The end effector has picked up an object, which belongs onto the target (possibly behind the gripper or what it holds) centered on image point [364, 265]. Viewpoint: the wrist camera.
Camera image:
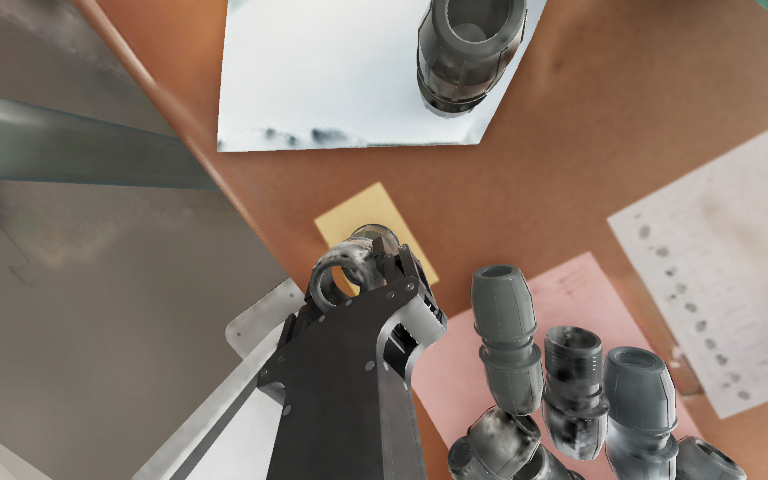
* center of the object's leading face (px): [359, 270]
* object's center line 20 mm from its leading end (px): [351, 276]
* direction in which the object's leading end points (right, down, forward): [0.16, -0.10, 0.98]
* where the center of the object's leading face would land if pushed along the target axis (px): [361, 267]
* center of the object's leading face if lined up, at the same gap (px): [362, 268]
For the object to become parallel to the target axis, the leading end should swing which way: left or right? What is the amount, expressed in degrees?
2.8° left
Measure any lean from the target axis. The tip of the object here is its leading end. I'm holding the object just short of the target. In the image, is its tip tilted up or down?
Down
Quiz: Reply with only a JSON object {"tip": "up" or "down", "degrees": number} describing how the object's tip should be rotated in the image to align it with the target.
{"tip": "up", "degrees": 6.3}
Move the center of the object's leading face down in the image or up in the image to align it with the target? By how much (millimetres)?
1.7 mm up
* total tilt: 6.9°
